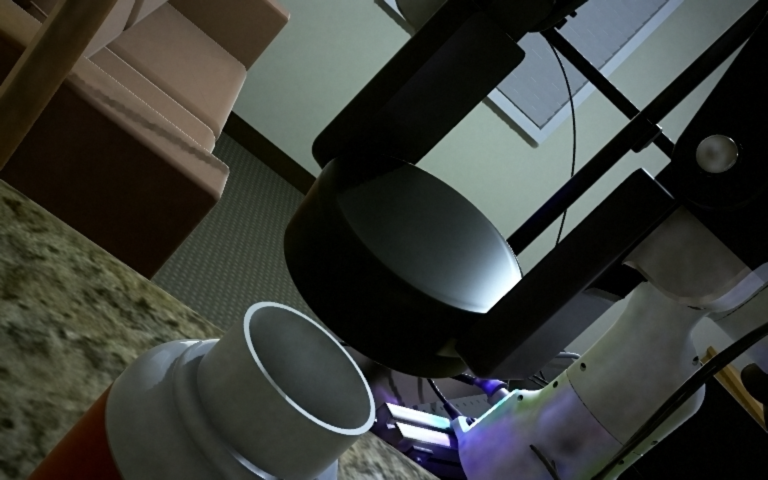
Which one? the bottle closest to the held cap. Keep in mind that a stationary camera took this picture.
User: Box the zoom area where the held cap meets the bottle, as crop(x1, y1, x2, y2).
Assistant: crop(180, 60, 600, 480)
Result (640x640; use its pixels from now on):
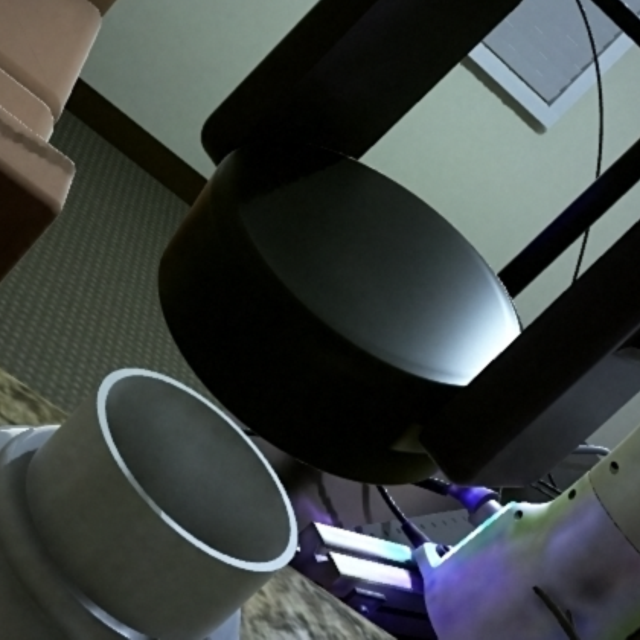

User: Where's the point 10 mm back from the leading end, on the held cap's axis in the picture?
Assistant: [360, 284]

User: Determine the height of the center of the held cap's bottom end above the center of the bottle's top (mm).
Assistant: 22.5 mm

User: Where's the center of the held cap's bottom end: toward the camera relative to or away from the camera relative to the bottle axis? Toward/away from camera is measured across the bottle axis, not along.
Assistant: toward

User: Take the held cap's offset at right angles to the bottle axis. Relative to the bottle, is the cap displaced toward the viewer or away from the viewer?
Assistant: Toward the viewer

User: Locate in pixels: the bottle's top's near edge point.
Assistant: [154, 511]

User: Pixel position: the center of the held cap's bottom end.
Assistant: [313, 345]

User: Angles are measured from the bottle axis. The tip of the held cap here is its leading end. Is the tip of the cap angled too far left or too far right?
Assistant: Too far right

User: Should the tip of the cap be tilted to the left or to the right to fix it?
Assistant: The tip should be tilted to the left.

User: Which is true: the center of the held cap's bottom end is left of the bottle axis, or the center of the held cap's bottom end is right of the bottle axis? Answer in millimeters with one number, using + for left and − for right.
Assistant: 0.5

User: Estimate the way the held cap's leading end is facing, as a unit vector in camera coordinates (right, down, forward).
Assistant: [-0.52, 0.70, 0.50]

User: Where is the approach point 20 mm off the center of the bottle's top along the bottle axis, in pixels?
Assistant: [309, 354]

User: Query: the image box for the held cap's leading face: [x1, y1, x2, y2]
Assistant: [154, 223, 458, 488]

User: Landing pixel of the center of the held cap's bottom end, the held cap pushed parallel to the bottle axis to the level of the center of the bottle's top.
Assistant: [186, 473]

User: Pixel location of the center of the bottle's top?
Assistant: [200, 464]

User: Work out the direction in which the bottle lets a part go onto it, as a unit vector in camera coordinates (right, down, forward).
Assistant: [-0.67, 0.69, 0.28]

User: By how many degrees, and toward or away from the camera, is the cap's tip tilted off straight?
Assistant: 14 degrees, away from the camera.

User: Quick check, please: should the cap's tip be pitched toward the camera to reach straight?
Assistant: Yes

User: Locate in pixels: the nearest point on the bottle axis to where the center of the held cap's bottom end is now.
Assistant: [324, 340]
